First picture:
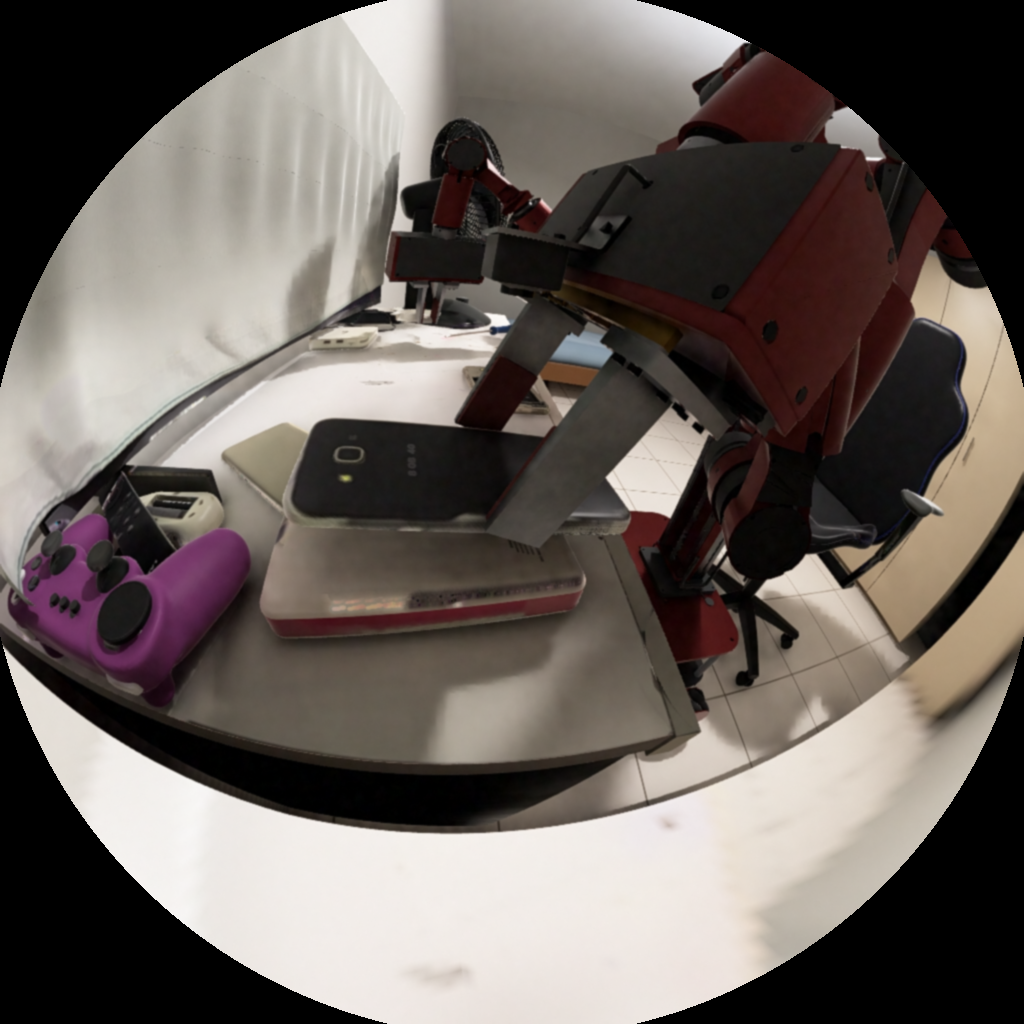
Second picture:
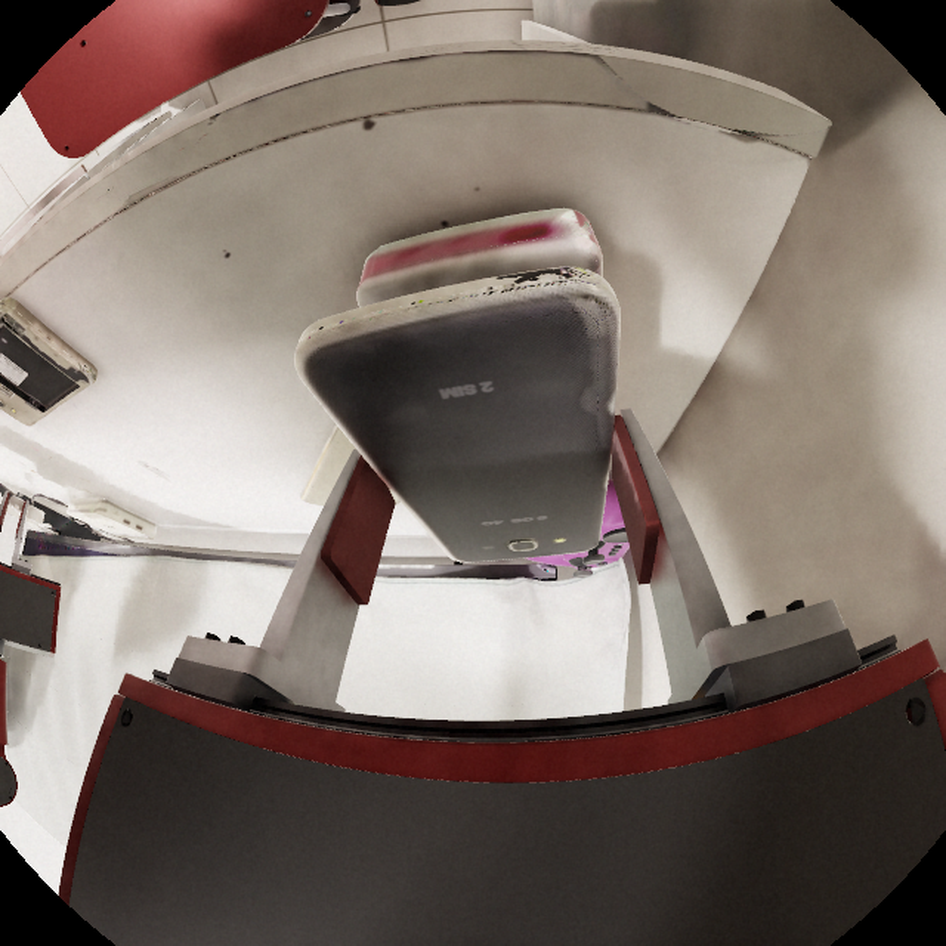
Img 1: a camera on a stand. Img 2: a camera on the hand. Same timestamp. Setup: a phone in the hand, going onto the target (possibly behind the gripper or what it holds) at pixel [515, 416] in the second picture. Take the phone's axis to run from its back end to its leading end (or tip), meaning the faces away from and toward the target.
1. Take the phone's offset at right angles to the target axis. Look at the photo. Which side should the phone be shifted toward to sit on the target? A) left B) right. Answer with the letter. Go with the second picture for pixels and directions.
B

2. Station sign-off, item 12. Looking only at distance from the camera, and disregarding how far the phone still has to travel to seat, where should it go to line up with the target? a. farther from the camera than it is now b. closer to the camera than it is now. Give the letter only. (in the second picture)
a

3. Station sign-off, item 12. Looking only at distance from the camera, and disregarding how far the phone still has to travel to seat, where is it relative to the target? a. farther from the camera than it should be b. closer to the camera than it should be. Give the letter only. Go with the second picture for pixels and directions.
b

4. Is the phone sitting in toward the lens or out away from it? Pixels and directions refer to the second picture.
in

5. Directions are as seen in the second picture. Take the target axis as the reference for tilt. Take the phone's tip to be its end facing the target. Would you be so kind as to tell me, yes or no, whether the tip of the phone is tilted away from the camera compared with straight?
Yes
